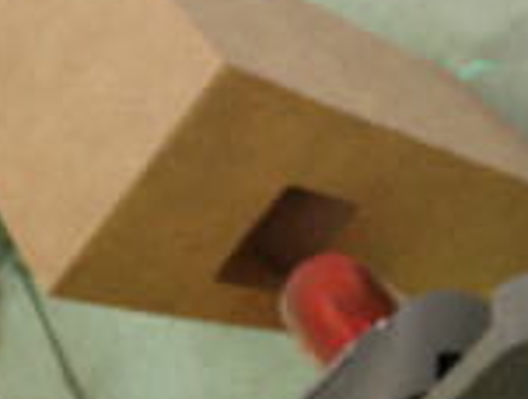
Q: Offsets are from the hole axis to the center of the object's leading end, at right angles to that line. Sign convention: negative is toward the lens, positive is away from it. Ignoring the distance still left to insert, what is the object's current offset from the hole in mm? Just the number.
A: 6
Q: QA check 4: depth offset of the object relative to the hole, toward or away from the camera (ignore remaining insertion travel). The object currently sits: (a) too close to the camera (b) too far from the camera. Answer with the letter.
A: b
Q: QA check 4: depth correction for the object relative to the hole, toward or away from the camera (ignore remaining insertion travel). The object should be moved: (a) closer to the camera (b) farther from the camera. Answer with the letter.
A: a
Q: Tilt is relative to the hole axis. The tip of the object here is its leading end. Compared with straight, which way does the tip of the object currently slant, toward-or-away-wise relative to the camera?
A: Toward the camera
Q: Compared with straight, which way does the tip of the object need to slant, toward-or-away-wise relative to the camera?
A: Away from the camera
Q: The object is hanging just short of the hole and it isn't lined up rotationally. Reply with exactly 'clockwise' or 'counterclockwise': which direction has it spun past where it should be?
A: clockwise
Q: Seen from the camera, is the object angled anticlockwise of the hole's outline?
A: No
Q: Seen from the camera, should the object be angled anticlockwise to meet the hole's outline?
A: Yes
